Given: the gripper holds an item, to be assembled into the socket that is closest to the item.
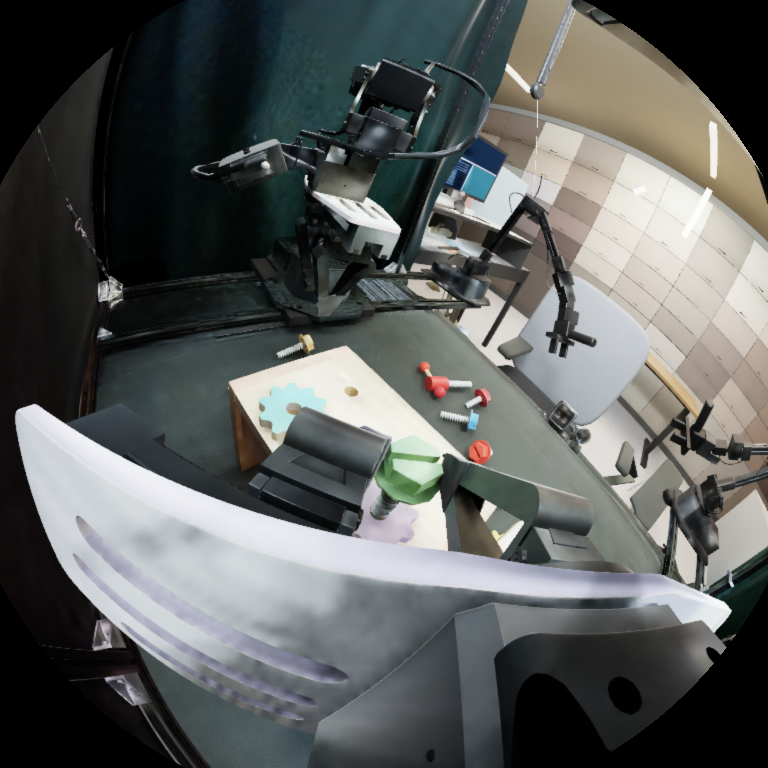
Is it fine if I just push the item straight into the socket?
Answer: No. Move the item 2.0 mm right and 2.0 mm up in the image. Then push it straight in.
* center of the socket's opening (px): (379, 511)
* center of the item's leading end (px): (378, 510)
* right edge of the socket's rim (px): (388, 512)
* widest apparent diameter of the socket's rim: 19 px
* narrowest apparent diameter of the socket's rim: 17 px
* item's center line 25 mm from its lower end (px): (392, 491)
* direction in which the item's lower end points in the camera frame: [-0.30, 0.72, 0.62]
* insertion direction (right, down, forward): [-0.30, 0.71, 0.63]
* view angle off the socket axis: 29°
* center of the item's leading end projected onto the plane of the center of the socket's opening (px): (376, 513)
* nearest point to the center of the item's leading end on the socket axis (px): (382, 507)
